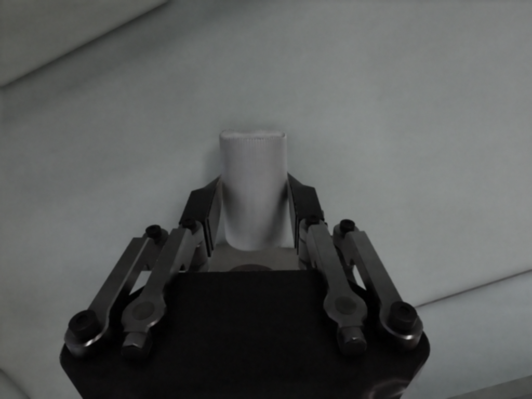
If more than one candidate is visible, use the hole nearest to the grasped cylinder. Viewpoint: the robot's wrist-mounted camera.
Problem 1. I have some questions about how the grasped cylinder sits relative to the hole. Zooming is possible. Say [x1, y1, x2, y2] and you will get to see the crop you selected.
[70, 90, 370, 390]
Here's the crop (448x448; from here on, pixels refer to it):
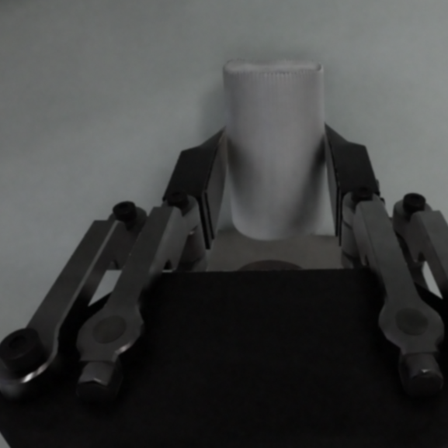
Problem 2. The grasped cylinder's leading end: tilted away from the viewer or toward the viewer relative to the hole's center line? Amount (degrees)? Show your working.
If it were straight, the grasped cylinder would be seen about 61° from end-on
It's seen about 63° from end-on
Its back end leans 63 - 61 = 2° away from the viewer, so its leading end points toward the viewer
So: 2° toward
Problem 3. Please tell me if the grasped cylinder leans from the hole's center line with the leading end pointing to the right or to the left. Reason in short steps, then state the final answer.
Leading end at (279, 220)
50 mm back along its center line: (274, 99)
If it were straight, that would be at (288, 100)
The difference has a component of 14.1 px to the left
At about 2.71 px/mm, that's 14.1 / 2.71 = 5.2 mm
Its back end leans asin(5.2 / 50) = 6° that way, so its leading end points to the right
So: right
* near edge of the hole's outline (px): (271, 317)
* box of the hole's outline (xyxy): [228, 259, 318, 317]
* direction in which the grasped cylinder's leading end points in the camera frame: [0.03, 0.94, 0.34]
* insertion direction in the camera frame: [-0.08, 0.93, 0.36]
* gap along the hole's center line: 30.8 mm
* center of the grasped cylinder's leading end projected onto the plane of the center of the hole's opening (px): (274, 283)
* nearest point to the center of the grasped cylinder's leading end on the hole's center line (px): (278, 222)
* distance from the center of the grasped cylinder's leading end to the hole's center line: 2.0 mm
